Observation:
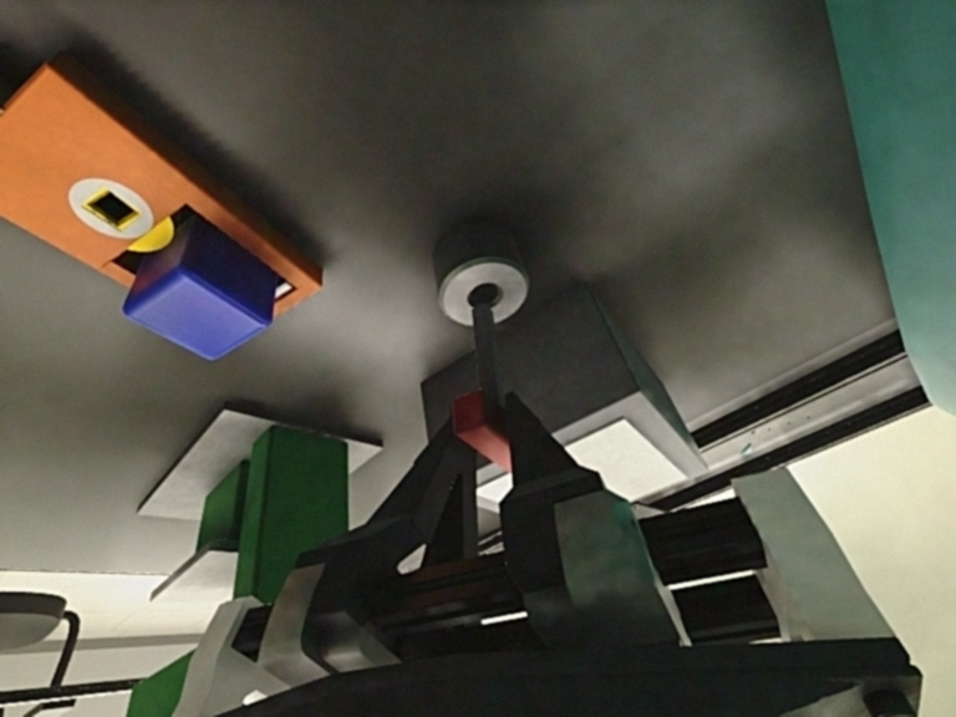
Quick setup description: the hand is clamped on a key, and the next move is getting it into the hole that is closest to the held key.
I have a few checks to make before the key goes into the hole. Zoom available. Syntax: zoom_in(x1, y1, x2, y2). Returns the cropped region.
zoom_in(430, 240, 560, 370)
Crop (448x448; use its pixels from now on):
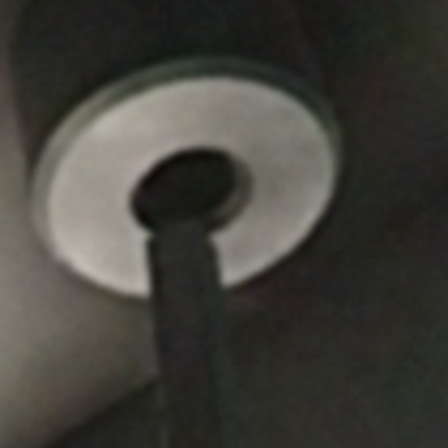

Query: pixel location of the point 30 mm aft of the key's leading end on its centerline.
[201, 415]

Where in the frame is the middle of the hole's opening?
[191, 194]

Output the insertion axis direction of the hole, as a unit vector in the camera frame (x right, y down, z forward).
[-0.19, -0.77, 0.61]

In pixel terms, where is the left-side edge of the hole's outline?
[134, 211]

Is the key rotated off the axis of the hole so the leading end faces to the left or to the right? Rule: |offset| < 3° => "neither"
right

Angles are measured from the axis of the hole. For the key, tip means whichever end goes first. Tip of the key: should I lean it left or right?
Left.

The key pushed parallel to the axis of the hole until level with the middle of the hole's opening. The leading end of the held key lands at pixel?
[174, 218]

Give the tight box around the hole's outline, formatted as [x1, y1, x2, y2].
[133, 149, 249, 237]

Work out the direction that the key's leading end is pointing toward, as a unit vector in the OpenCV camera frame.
[-0.08, -0.80, 0.60]

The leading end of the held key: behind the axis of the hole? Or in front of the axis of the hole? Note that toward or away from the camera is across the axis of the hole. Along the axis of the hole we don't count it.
behind

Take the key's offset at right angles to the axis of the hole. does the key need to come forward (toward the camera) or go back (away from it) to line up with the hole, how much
forward, 3.6 mm

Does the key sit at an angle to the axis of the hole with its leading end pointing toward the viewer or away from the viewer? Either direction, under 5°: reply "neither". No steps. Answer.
neither
